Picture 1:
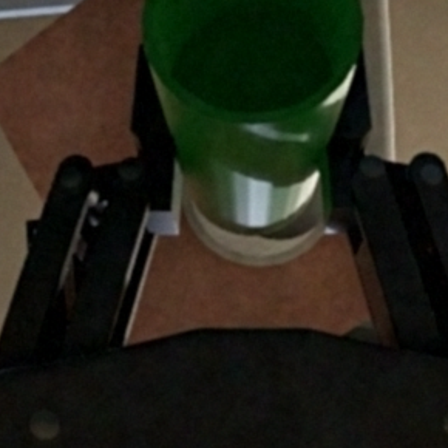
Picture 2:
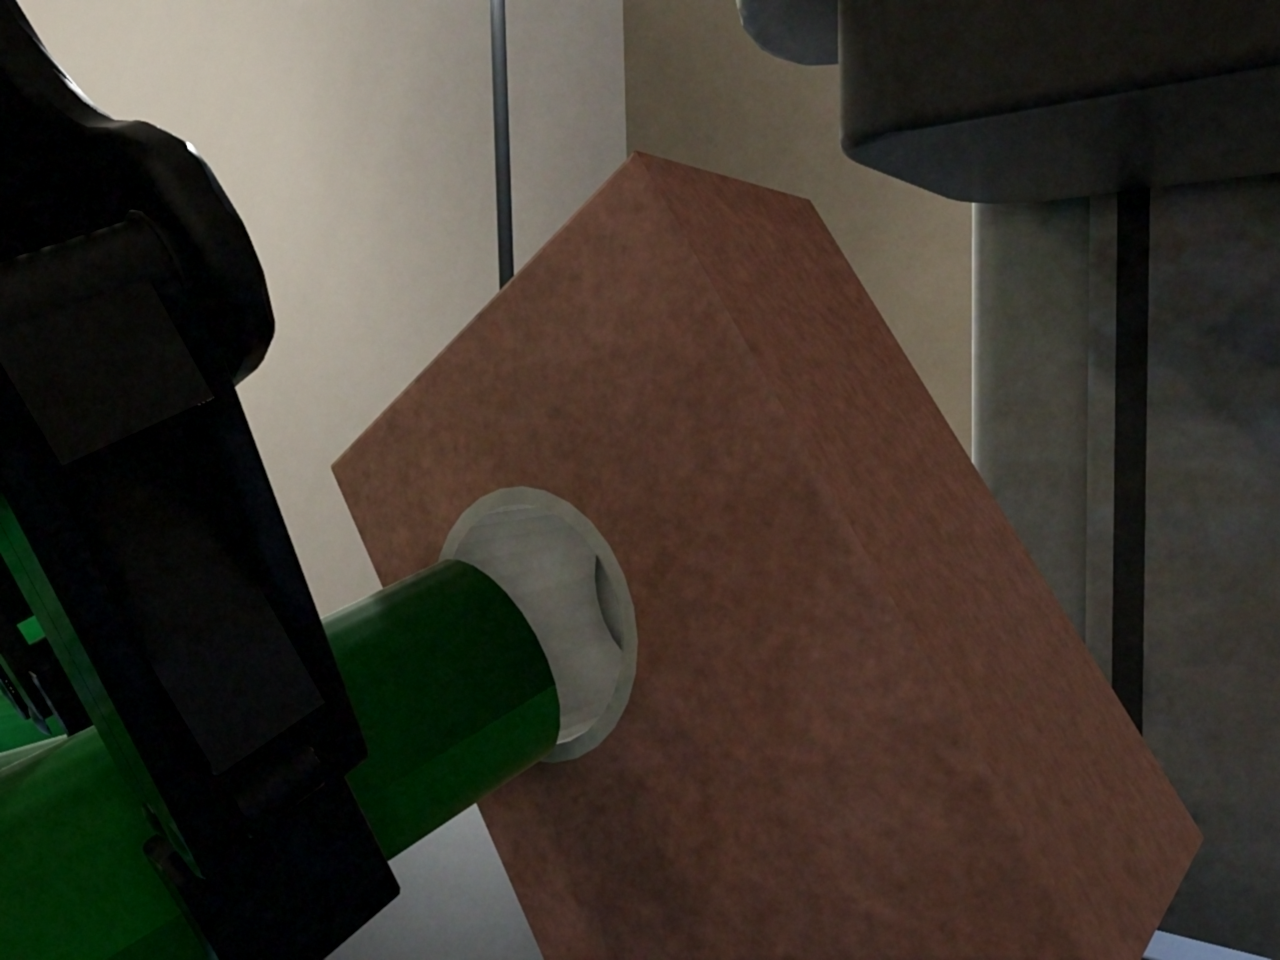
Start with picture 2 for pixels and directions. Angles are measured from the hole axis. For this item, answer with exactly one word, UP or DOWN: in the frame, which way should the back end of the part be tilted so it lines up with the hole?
UP
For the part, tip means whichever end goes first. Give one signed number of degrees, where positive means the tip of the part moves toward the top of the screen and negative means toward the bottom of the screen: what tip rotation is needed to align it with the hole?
-12
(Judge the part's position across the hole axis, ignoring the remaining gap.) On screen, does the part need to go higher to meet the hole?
Yes
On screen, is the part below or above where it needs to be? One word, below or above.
below
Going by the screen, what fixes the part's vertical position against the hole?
Bring it higher
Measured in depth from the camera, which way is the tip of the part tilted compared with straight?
Toward the camera
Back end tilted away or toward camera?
away
